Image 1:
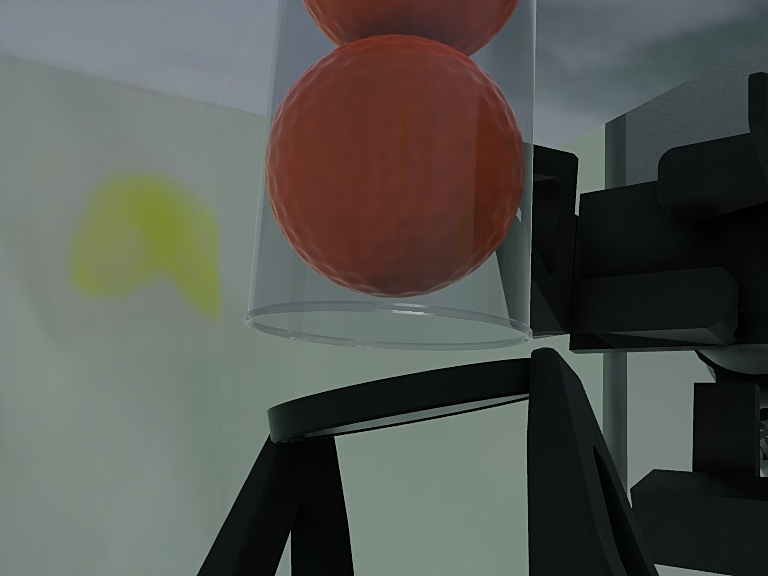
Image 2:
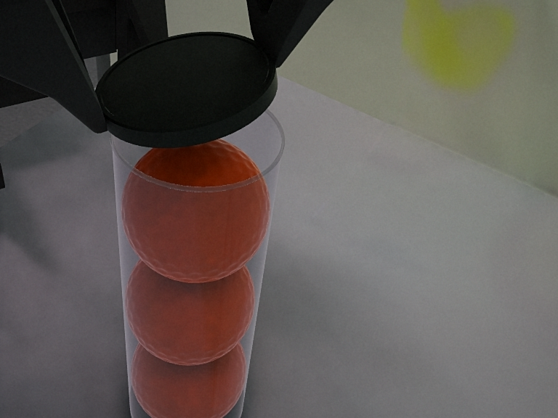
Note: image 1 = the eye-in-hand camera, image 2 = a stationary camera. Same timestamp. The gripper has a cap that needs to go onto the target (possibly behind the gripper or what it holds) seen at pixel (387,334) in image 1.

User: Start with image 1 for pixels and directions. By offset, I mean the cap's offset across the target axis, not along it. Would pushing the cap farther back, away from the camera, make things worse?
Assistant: Yes
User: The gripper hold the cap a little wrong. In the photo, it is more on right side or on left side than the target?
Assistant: Right side
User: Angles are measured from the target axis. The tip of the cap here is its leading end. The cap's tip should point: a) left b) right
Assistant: b
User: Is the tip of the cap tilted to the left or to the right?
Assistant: The tip is tilted to the left.
